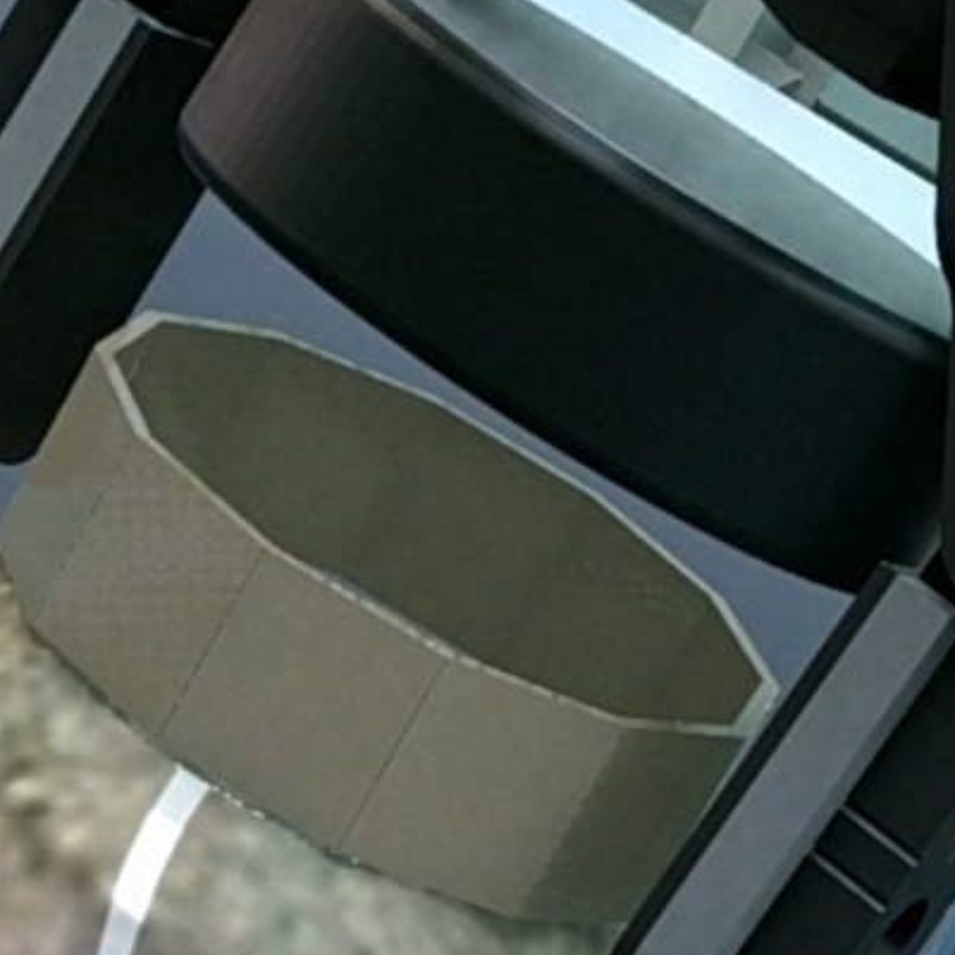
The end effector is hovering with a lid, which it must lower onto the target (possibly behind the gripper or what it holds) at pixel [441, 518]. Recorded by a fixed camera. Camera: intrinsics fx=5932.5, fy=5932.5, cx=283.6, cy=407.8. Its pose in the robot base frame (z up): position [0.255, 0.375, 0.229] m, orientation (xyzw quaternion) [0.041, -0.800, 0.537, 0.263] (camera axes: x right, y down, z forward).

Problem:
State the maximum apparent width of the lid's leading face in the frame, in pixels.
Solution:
867 px
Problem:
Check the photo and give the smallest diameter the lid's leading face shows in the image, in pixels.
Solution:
125 px
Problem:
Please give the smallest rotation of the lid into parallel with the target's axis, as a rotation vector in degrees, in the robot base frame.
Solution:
[-5, 6, 0]
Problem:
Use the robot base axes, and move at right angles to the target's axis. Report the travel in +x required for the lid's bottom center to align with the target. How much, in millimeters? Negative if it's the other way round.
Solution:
0.6
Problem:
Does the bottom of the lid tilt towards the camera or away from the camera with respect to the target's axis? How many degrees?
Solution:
Towards, 7°
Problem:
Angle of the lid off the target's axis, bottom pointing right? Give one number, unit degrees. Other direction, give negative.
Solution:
-3
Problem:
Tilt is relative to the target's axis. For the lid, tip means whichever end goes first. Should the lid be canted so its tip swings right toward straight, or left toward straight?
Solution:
Right
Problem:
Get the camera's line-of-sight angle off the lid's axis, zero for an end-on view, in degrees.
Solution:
82°
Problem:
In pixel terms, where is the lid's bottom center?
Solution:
(537, 363)
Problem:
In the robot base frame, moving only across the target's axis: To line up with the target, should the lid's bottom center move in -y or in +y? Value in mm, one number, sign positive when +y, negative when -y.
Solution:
-0.1
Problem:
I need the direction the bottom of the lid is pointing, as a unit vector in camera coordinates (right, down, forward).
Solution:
[-0.53, 0.83, 0.17]
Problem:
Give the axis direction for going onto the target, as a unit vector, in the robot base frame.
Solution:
[0.00, 0.00, -1.00]
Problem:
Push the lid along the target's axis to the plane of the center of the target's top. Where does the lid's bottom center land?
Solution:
(447, 521)
